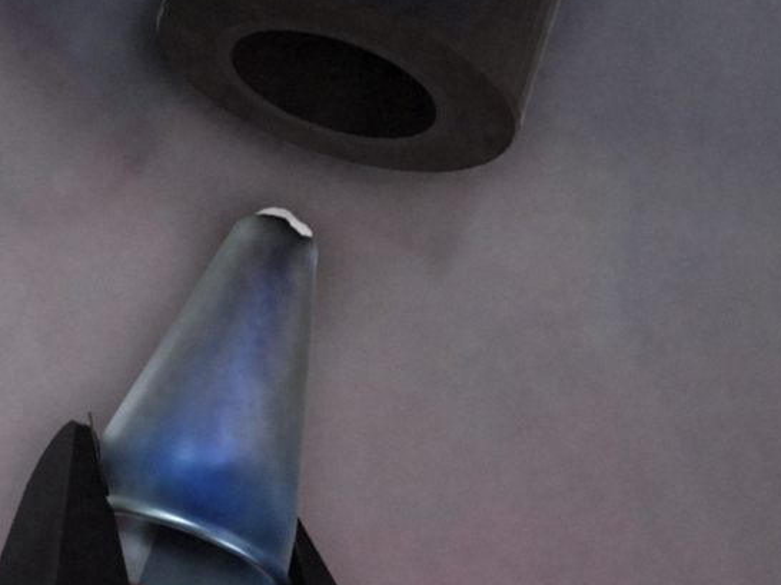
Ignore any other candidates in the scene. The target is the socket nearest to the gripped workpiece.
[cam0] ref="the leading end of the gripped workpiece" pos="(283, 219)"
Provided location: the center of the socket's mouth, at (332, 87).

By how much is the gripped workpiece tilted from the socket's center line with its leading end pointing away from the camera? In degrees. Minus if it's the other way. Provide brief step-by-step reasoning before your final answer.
If it were straight, the gripped workpiece would be seen about 72° from end-on
It's seen about 59° from end-on
Its rear end leans 72 - 59 = 13° toward the camera, so its leading end points away from the camera
=> 13
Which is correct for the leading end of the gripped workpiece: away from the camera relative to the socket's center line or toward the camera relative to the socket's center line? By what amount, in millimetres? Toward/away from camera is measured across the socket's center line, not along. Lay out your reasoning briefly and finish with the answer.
Leading end at (283, 219), socket at (332, 87)
Gap along the axis ≈ 10.0 mm
Pushed straight in, it lands at (321, 112)
Its miss has a component of 27.9 px away from the camera
Scale that way ≈ 4.84 px/mm
Offset = 27.9 / 4.84 = 5.8 mm
=> away, 5.8 mm
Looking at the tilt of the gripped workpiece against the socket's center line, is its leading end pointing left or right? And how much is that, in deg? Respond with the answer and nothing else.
left, 1°
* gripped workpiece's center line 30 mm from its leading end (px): (171, 554)
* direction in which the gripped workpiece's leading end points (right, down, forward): [0.31, -0.84, 0.44]
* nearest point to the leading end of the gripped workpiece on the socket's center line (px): (292, 198)
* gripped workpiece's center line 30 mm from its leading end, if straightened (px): (161, 566)
